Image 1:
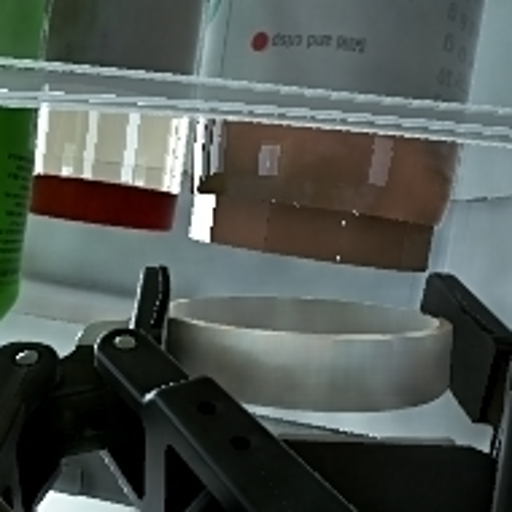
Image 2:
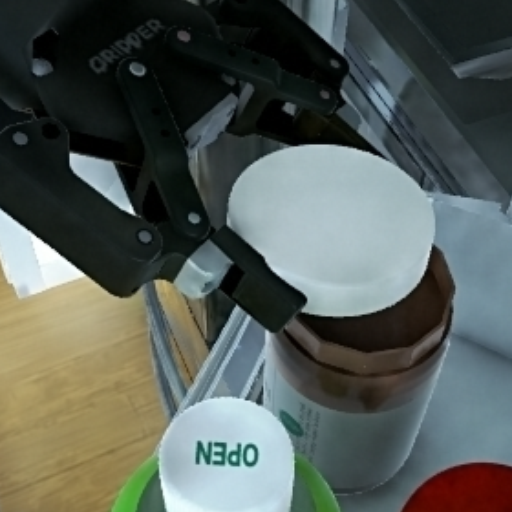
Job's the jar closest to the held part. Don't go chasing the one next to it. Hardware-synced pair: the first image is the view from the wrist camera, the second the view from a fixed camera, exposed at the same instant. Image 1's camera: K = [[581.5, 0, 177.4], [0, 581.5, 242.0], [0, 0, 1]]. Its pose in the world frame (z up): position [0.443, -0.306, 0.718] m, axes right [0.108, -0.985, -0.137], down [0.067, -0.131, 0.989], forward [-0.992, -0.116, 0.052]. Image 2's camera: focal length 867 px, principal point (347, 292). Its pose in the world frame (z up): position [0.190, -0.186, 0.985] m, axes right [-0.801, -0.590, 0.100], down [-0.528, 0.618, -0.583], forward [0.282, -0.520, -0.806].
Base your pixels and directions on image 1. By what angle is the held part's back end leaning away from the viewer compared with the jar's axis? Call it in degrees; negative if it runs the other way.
0
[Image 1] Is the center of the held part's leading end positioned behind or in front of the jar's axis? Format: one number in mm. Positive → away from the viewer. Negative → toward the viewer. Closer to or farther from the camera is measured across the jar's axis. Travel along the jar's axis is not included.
-17
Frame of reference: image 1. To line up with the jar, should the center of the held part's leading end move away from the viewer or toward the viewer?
Away
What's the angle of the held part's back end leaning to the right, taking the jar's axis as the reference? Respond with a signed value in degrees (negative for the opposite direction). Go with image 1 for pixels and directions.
7
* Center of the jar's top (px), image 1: (303, 253)
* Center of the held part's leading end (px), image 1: (298, 311)
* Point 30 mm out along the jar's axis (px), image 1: (288, 353)
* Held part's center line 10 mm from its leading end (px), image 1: (296, 349)
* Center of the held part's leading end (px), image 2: (328, 240)
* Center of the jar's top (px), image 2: (367, 280)
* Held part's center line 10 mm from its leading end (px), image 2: (331, 220)
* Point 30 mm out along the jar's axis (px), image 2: (377, 229)
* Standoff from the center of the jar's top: 15 mm
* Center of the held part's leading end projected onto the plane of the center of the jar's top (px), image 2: (325, 265)
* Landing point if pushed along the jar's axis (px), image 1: (306, 256)
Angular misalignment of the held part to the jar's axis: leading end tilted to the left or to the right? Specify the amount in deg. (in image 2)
1° left
